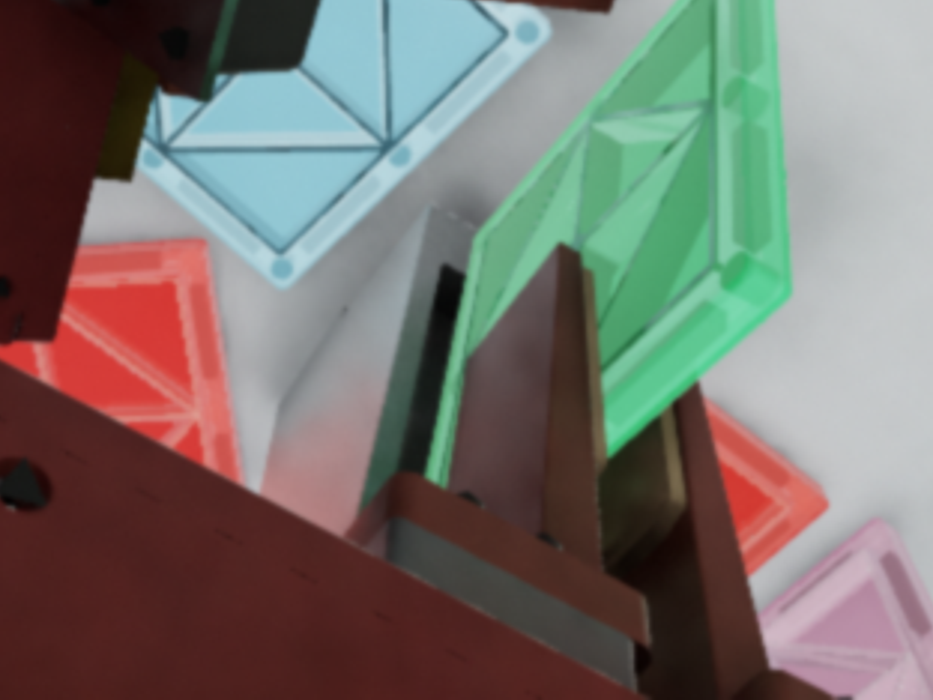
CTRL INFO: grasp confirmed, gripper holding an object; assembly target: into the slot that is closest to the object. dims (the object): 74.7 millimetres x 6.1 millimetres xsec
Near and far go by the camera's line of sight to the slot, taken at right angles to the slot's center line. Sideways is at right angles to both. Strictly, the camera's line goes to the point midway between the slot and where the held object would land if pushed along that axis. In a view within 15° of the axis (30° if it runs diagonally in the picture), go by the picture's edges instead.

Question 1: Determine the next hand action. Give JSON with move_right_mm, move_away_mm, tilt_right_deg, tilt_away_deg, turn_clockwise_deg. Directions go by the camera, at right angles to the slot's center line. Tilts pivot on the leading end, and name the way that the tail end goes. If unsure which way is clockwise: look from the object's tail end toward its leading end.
{"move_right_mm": -0.3, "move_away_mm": -5.2, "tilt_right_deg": -1, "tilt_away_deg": 4, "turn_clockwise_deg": 1}
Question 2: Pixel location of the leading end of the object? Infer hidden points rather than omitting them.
[457, 399]
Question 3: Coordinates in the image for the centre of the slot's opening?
[432, 425]
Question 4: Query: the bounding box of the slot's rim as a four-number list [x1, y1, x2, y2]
[365, 261, 482, 643]
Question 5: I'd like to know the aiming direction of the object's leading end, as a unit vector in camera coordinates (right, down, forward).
[-0.43, 0.65, 0.62]
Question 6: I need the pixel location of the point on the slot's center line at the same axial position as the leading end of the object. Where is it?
[442, 414]
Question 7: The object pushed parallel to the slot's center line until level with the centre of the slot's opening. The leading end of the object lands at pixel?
[448, 410]
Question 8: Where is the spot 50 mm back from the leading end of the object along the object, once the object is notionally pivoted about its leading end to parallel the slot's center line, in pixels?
[648, 187]
